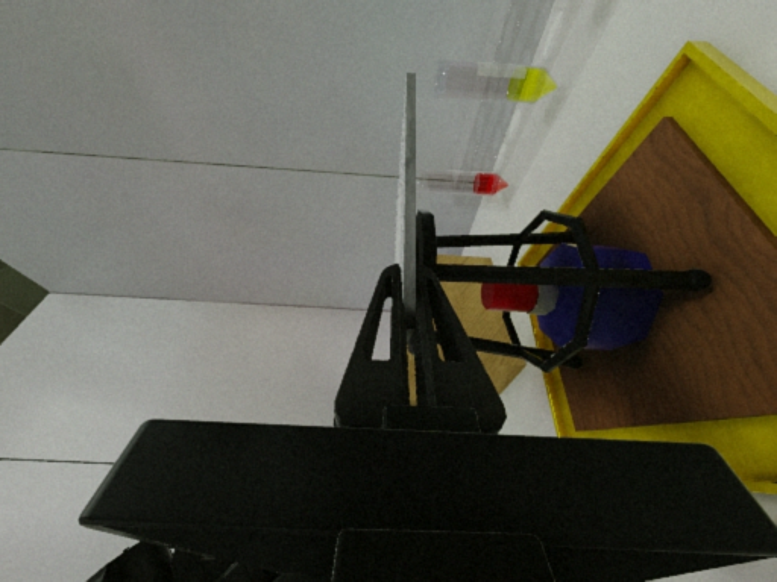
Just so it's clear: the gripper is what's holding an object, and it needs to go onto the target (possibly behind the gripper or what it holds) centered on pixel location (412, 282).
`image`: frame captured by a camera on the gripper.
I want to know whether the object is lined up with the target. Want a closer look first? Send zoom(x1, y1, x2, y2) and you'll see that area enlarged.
zoom(210, 0, 650, 440)
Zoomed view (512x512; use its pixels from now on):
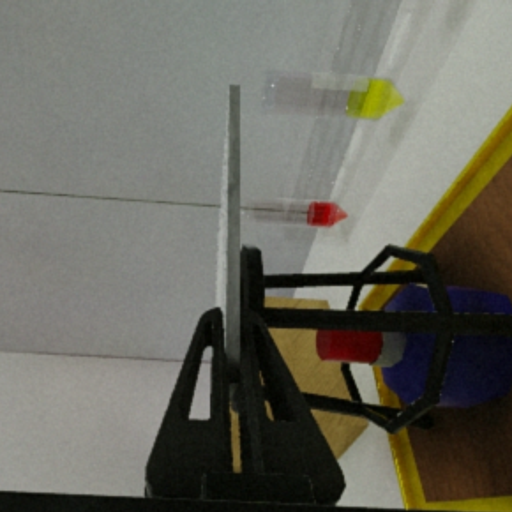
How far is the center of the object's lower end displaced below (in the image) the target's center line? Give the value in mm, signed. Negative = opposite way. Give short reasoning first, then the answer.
Leading end at (227, 288), target at (236, 329)
Gap along the axis ≈ 7.1 mm
Pushed straight on, it lands at (240, 289)
Its miss has a component of 40.6 px toward the top of the picture
Scale that way ≈ 1.79 px/mm
Offset = 40.6 / 1.79 = 22.7 mm
=> -22.7
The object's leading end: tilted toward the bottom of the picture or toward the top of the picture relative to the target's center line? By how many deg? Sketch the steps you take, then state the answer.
Leading end at (227, 288)
10 mm back along its center line: (209, 287)
If it were straight, that would be at (209, 287)
The difference has a component of 0.5 px toward the bottom of the picture
At about 1.84 px/mm, that's 0.5 / 1.84 = 0.3 mm
Its back end leans asin(0.3 / 10) = 2° that way, so its leading end points toward the top of the picture
=> up, 2°
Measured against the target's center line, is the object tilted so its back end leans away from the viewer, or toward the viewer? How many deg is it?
0°
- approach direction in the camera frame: [1.00, 0.06, 0.01]
